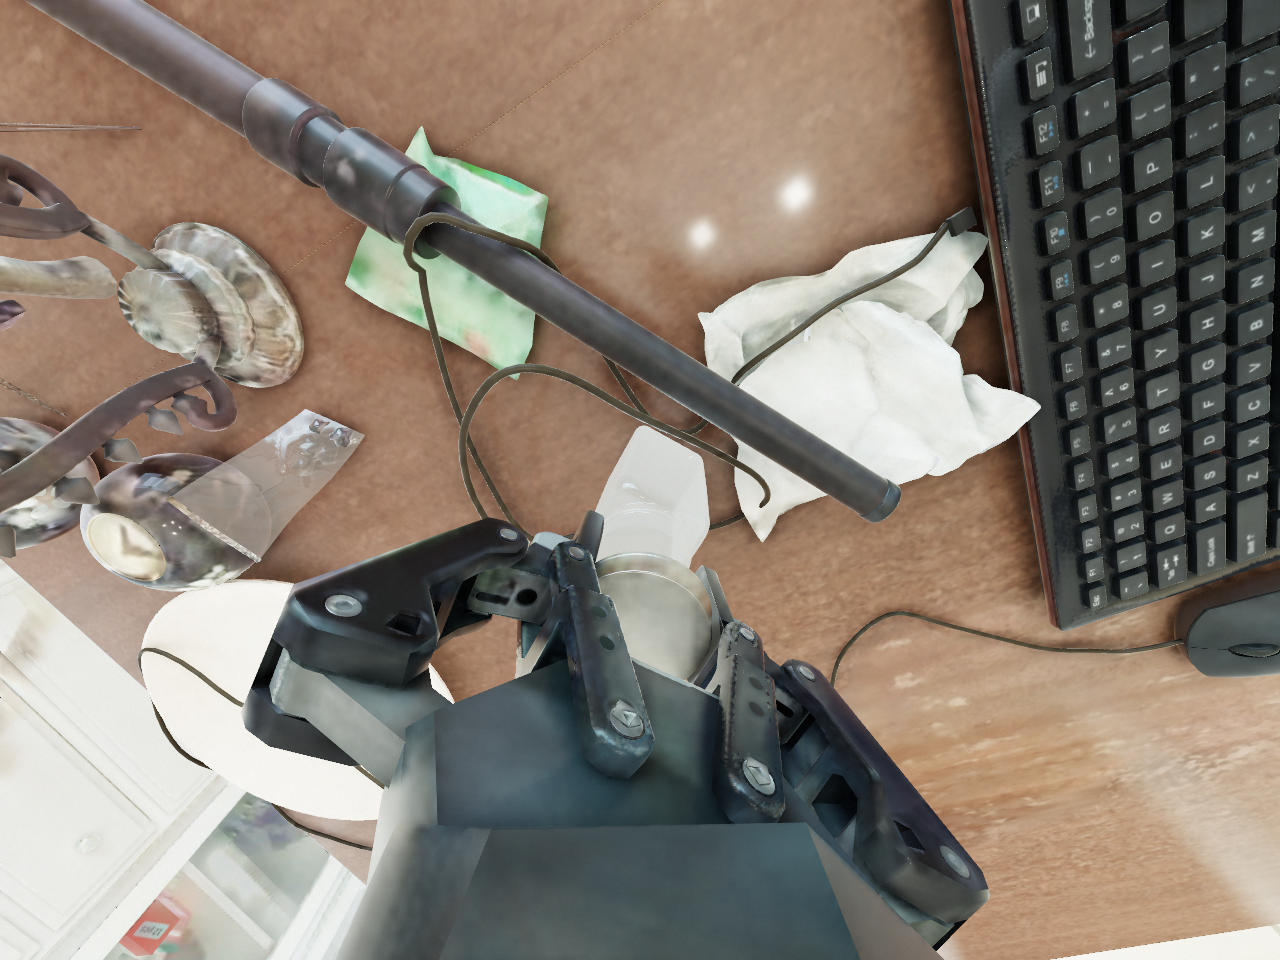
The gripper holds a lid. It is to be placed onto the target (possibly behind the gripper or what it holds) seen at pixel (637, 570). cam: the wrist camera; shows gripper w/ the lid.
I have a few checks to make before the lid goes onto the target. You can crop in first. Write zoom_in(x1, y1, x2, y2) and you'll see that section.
zoom_in(530, 480, 790, 740)
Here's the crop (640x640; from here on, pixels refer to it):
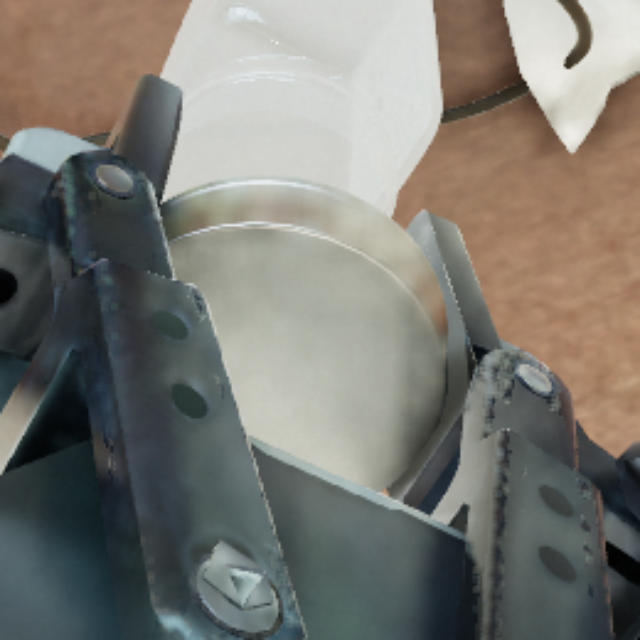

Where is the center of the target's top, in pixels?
(265, 222)

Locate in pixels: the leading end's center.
(268, 328)

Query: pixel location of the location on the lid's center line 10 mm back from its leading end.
(263, 380)

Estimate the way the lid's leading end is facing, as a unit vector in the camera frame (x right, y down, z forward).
[0.05, -0.35, 0.94]

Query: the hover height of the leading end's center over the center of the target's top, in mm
23.7 mm

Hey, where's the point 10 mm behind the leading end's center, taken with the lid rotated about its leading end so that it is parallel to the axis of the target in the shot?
(262, 381)

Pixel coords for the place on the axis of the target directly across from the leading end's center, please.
(251, 325)

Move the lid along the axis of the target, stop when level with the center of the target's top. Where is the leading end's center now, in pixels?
(280, 224)

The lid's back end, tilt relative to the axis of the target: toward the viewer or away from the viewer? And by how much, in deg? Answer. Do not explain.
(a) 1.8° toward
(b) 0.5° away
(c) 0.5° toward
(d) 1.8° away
a

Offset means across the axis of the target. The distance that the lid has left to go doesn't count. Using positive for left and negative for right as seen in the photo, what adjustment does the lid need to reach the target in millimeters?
+2.2 mm

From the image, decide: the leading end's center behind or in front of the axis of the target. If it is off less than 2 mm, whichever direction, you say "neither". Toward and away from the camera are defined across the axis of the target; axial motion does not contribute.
neither
